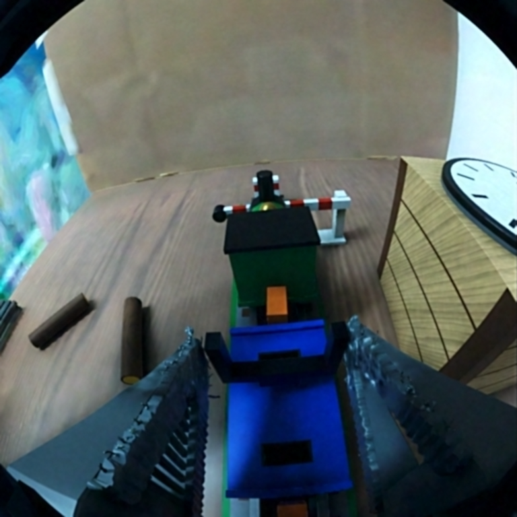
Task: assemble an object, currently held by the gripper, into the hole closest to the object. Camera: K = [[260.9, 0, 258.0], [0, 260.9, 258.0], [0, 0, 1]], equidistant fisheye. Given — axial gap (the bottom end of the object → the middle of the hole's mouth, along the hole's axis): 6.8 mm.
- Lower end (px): (279, 380)
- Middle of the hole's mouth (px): (279, 360)
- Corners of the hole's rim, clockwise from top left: (259, 354), (298, 350), (300, 366), (260, 369)
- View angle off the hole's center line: 26°
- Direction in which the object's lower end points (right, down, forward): [0.10, 0.75, 0.65]
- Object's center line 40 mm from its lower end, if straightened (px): (275, 341)
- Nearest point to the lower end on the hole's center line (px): (279, 354)
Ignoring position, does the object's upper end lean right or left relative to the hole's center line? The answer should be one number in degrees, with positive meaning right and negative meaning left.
0
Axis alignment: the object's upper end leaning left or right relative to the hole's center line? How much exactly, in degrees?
0°
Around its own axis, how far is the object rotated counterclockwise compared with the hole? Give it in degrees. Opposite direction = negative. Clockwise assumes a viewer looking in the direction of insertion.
0
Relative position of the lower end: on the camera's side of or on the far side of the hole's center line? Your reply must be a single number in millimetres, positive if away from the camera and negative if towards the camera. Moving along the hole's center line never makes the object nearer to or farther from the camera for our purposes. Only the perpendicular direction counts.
-14.8
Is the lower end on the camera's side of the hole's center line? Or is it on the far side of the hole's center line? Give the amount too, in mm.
Camera's side, 14.8 mm
